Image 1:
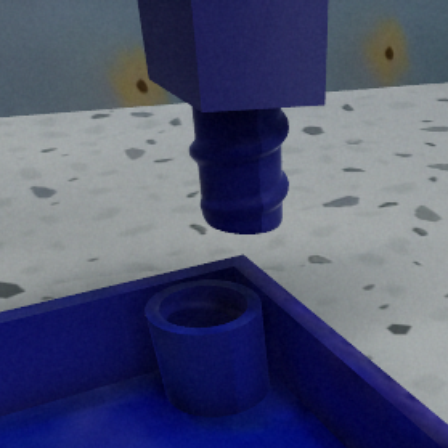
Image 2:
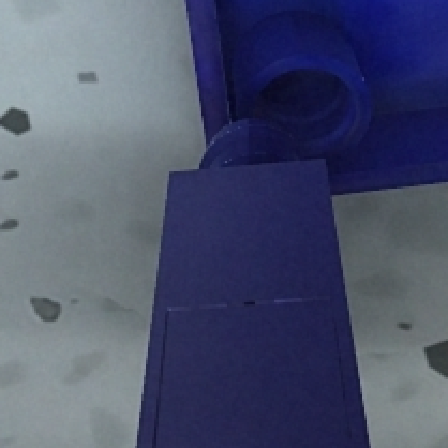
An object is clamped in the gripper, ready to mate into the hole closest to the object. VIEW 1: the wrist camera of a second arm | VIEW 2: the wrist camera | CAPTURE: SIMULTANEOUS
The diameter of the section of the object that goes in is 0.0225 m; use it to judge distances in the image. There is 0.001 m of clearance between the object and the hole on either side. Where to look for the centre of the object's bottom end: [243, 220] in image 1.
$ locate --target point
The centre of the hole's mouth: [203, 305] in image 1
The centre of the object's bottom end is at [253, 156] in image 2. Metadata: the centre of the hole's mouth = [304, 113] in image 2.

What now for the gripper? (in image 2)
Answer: Tilt the object's back end 3° to the right, pivoting on its leading end. Shift the object 13.6 mm to the right and 3.7 mm away from the viewer. Then guide it straight in.
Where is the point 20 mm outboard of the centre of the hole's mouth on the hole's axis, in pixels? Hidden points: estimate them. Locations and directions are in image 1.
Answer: [189, 225]
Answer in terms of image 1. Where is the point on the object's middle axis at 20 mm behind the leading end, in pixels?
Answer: [237, 122]
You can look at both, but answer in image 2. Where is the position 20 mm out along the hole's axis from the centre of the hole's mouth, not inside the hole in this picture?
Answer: [316, 160]
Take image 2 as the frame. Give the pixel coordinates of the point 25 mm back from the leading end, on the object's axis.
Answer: [255, 227]
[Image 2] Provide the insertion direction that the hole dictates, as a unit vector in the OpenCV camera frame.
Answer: [-0.03, -0.40, 0.91]
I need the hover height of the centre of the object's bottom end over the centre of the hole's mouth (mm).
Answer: 19.7
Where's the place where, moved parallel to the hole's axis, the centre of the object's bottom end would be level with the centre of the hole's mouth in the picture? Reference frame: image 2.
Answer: [246, 111]
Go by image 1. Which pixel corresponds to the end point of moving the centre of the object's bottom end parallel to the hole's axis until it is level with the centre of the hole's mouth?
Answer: [251, 298]
